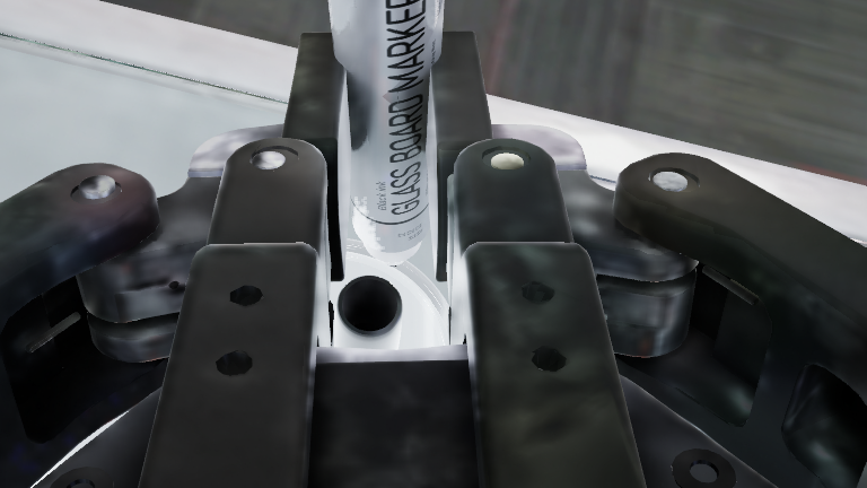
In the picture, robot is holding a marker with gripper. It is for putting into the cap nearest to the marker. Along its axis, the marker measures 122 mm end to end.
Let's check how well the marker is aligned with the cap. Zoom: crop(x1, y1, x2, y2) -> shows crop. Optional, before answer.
crop(320, 190, 480, 350)
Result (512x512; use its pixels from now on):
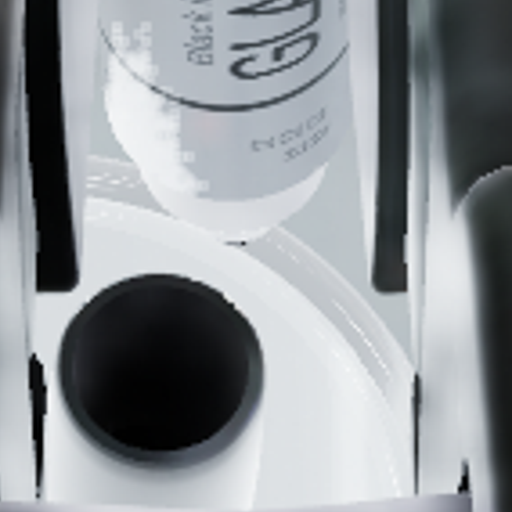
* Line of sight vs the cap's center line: 20°
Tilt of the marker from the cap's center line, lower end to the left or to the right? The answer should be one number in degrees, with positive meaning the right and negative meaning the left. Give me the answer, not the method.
+4
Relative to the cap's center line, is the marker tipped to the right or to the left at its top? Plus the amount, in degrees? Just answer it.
Left, 4°
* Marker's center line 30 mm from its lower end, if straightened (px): (265, 45)
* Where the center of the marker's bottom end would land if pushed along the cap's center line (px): (213, 373)
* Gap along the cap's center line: 28 mm
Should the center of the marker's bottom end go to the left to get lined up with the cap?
Yes
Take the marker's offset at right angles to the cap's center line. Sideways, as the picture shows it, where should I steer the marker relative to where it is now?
Further left
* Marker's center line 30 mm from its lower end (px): (230, 43)
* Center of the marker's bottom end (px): (235, 235)
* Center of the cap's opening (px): (160, 367)
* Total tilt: 4°
